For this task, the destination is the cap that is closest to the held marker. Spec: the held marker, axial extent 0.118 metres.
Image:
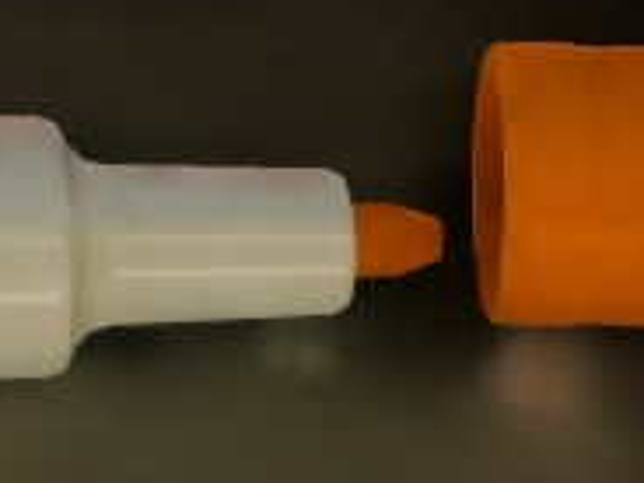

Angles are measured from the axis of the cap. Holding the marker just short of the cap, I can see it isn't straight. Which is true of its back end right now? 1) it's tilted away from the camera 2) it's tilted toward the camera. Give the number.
2

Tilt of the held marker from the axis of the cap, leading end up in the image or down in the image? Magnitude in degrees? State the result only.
3° up

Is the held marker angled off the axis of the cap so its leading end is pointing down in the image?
No

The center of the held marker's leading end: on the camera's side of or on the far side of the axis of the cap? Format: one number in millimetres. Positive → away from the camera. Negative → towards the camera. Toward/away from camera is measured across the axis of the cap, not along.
1

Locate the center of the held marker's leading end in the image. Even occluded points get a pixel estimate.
[439, 239]

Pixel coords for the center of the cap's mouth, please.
[488, 183]

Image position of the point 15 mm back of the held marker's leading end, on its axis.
[207, 247]

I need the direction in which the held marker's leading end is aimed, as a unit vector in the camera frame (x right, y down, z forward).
[1.00, -0.03, 0.02]

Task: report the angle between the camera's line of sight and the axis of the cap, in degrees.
83

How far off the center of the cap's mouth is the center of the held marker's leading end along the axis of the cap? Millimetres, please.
3 mm

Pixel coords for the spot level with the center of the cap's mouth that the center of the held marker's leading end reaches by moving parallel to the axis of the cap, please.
[487, 239]

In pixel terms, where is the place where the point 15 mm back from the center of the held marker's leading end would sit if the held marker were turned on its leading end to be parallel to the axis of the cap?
[204, 235]
